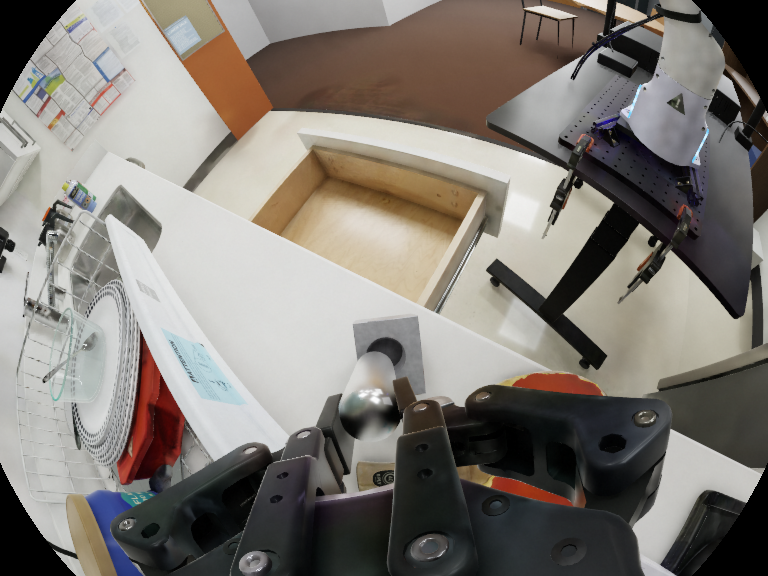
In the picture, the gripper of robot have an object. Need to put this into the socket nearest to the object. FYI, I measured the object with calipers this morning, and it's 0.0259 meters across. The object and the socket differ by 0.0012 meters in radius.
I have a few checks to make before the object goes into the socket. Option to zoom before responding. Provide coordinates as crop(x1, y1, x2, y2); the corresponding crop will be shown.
crop(290, 320, 420, 450)
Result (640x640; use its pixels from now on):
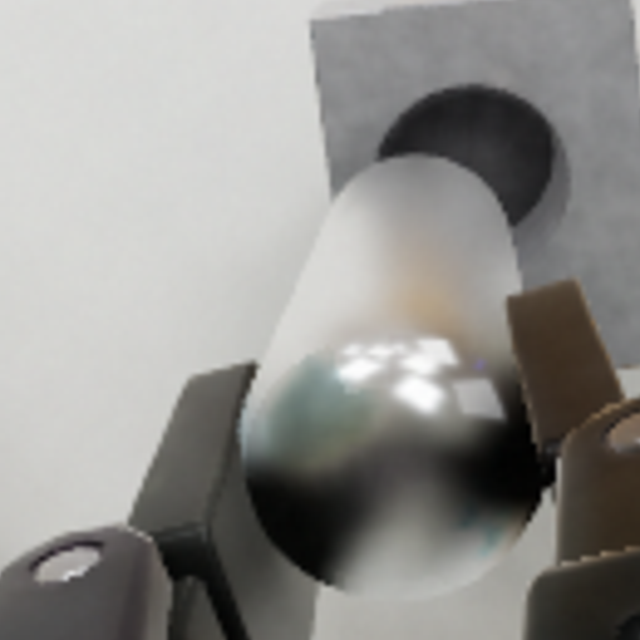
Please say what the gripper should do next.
Move the object 7.8 mm right and 7.6 mm up in the image. Then slide it straight in.
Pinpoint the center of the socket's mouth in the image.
(471, 182)
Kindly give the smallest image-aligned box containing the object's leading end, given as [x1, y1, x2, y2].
[326, 153, 508, 330]
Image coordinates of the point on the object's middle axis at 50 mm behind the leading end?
(406, 341)
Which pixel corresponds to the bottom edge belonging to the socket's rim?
(471, 277)
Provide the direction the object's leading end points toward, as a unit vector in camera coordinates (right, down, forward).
[-0.01, 0.07, 1.00]
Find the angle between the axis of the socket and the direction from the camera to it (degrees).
11°
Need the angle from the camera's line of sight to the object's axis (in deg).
12°
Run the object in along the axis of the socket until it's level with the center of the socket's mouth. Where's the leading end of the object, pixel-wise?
(417, 234)
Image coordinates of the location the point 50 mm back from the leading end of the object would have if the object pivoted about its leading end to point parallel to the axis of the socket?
(419, 350)
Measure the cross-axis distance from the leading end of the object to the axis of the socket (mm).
10.9 mm
